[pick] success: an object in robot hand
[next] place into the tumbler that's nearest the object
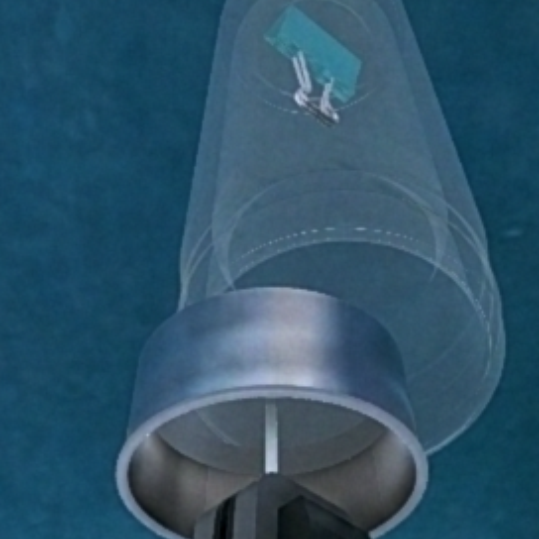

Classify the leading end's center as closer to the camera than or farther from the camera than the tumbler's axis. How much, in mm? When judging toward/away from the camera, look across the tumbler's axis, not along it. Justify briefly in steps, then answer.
Leading end at (270, 379), tumbler at (340, 364)
Gap along the axis ≈ 8.2 mm
Pushed straight in, it lands at (271, 350)
Its miss has a component of 16.7 px closer to the camera
Scale that way ≈ 4.17 px/mm
Offset = 16.7 / 4.17 = 4.0 mm
Answer: 4.0 mm closer
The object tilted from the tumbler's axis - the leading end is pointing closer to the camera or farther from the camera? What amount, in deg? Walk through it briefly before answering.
If it were straight, the object would be seen about 40° from end-on
It's seen about 52° from end-on
Its rear end leans 52 - 40 = 12° farther from the camera, so its leading end points closer to the camera
Answer: 12 deg closer
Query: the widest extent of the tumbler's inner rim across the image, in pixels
290
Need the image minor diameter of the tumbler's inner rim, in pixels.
224
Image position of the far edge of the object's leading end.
(276, 454)
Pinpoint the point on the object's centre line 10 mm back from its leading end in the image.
(271, 425)
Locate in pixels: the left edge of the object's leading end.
(138, 384)
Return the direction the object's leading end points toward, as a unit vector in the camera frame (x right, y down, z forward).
[0.00, -0.70, 0.71]
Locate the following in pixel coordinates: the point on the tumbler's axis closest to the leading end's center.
(343, 393)
